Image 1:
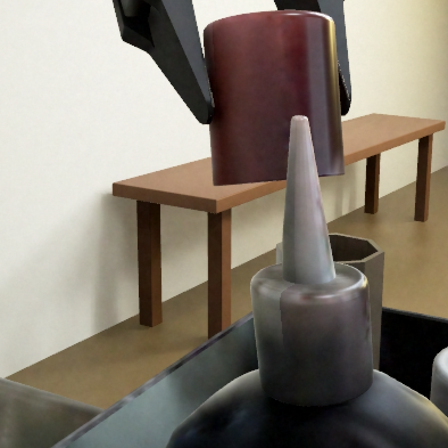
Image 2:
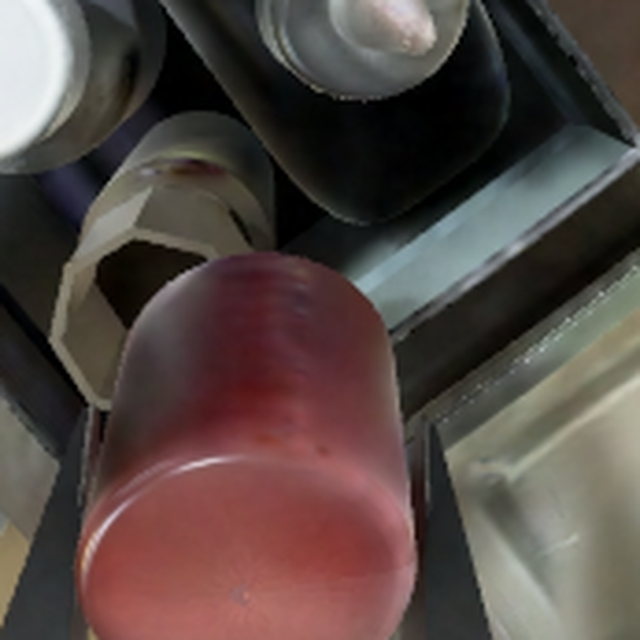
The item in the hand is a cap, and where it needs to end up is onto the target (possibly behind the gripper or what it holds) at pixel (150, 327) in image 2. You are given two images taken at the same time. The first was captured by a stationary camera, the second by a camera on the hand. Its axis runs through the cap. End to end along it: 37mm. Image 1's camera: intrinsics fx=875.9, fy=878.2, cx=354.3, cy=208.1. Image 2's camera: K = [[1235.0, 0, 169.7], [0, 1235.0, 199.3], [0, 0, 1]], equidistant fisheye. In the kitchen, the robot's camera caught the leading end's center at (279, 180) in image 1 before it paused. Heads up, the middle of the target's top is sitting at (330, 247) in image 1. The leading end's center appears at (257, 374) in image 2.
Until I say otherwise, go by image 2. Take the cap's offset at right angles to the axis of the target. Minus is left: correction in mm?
-13.6 mm

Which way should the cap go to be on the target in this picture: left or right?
left

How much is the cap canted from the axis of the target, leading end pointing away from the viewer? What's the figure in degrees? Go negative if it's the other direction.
-14

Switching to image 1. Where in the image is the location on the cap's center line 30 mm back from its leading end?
(268, 51)

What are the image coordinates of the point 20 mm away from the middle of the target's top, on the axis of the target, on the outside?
(332, 167)

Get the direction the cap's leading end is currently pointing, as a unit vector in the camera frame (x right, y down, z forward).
[0.09, 1.00, 0.04]

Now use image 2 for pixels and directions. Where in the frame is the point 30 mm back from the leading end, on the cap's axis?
(255, 543)

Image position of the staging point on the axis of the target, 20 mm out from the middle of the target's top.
(134, 375)

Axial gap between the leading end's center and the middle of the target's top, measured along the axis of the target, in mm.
17.7 mm

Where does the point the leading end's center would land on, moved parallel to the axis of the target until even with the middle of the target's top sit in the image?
(257, 330)

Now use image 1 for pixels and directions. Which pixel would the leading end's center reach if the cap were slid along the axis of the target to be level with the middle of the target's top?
(278, 253)

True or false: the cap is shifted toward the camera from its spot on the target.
True
